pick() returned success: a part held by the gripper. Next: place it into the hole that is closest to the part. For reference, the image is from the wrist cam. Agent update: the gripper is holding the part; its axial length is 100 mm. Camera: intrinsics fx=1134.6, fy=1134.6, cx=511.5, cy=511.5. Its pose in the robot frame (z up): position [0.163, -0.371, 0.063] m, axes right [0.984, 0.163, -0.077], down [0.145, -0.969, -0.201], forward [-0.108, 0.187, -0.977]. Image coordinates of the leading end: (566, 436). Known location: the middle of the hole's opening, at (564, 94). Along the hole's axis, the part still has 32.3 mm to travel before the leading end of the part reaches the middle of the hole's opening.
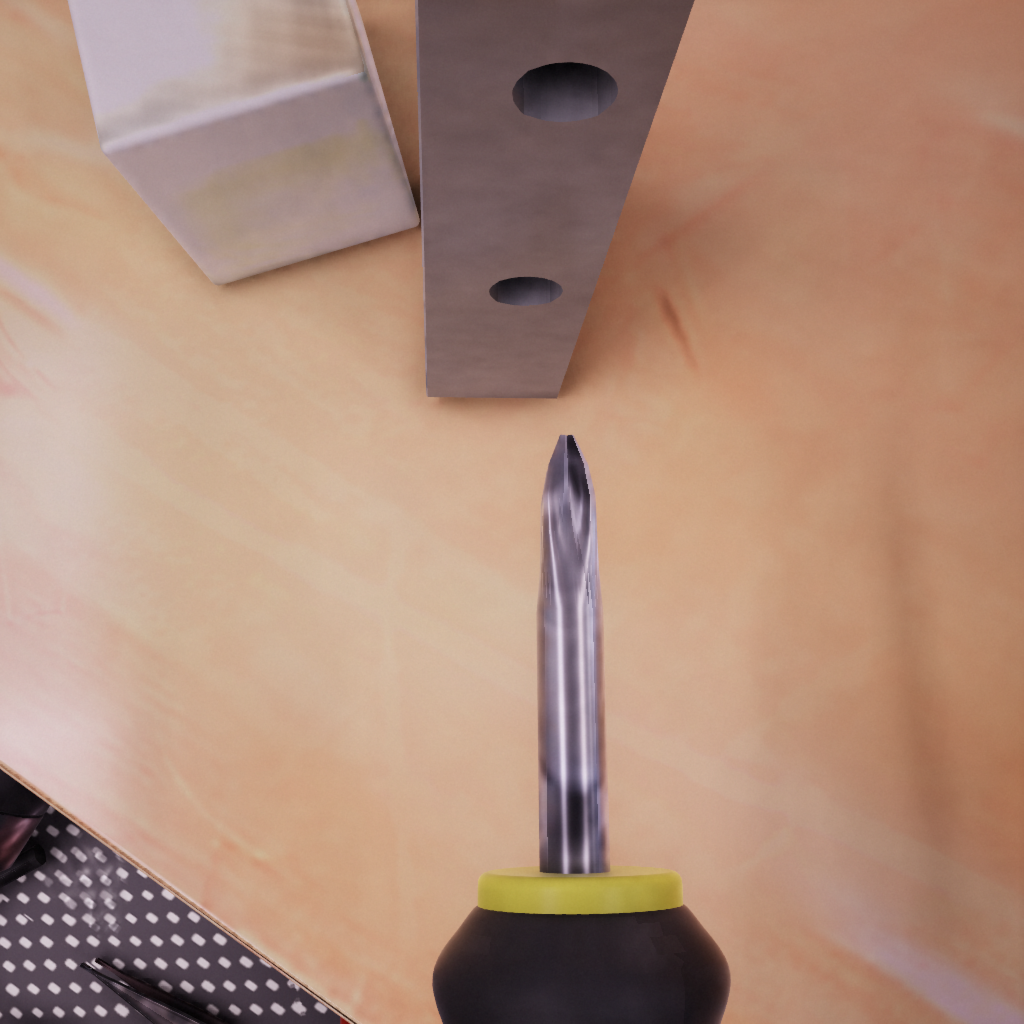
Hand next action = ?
Swing the part's rear end 2 degrees away from the camera, pivoting on its leading end. Shift the part 3 mm toward the camera. Then guide it straight in.
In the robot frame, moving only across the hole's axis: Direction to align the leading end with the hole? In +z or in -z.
+z
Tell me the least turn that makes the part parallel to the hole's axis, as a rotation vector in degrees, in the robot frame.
[2, 0, 0]
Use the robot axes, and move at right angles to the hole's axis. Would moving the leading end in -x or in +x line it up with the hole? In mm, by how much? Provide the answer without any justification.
0 mm
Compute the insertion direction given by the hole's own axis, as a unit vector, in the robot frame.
[-0.17, 0.99, 0.00]
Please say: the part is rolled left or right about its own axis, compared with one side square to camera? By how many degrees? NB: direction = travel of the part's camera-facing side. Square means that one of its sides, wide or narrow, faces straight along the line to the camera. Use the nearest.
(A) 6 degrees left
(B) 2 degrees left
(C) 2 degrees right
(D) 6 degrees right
D
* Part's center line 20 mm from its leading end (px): (570, 659)
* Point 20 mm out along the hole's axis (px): (568, 295)
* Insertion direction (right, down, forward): [-0.01, -0.98, 0.20]
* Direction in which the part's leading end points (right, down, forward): [-0.01, -0.97, 0.24]
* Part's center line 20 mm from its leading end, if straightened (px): (570, 660)
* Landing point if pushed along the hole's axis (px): (560, 109)
